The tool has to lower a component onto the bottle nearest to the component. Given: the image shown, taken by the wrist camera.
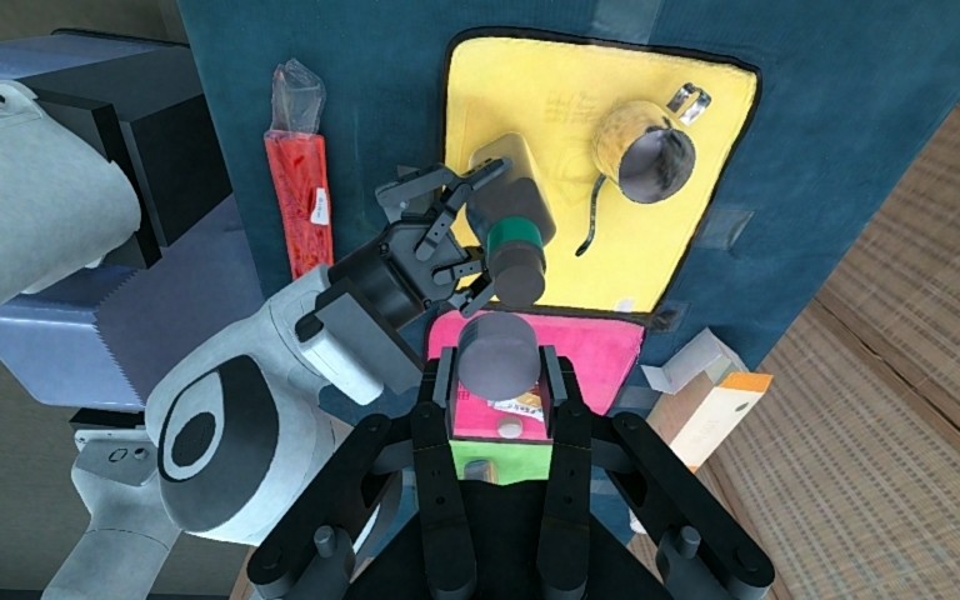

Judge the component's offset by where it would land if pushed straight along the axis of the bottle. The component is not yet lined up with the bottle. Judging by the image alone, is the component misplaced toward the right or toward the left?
Toward the left
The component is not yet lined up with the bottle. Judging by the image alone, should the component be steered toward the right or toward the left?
Toward the right
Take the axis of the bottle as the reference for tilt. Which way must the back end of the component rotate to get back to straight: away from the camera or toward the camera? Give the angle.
Away from the camera, 7°
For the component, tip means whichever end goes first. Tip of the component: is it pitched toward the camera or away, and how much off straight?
Away, 7°
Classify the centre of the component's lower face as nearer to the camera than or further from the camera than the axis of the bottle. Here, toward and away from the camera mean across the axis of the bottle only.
nearer
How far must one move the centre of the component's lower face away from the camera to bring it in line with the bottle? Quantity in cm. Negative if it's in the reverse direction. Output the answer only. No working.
0.71
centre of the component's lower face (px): (497, 344)
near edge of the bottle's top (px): (517, 265)
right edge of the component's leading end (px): (537, 341)
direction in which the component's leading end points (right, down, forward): [0.01, -0.51, 0.86]
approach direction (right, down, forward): [-0.01, -0.62, 0.79]
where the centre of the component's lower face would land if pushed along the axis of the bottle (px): (493, 280)
